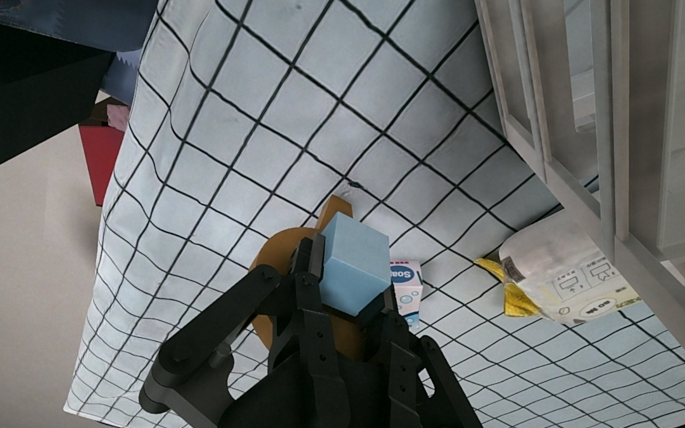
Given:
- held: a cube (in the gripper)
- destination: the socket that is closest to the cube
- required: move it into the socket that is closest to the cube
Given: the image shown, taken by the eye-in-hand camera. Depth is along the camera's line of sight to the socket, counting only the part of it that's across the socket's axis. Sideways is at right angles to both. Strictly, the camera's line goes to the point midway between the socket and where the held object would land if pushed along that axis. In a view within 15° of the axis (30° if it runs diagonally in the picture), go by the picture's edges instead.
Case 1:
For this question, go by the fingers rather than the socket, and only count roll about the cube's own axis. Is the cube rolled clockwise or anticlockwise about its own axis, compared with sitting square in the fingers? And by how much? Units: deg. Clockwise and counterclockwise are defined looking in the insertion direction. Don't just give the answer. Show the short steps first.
Across its leading end, its midline runs from [305, 269] to [356, 291]
Square in the fingers, that would run from [305, 268] to [356, 292]
So it's rolled about 1° anticlockwise
Final answer: Anticlockwise, 1 degree
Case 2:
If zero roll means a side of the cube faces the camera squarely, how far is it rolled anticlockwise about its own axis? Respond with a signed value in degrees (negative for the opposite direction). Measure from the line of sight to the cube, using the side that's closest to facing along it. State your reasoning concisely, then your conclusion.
Across its leading end, its midline runs from [305, 269] to [356, 291]
Square to the camera, that would run from [310, 260] to [353, 301]
So it's rolled about 27° anticlockwise
Final answer: 27
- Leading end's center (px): [331, 280]
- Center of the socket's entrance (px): [334, 288]
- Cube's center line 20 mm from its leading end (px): [348, 261]
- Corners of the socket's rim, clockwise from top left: [311, 254], [359, 278], [359, 326], [303, 301]
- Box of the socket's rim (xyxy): [303, 254, 359, 326]
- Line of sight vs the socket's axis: 48 degrees
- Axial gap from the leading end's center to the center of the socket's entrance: 3.3 mm
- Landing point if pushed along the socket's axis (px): [328, 283]
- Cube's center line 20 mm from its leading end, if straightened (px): [349, 260]
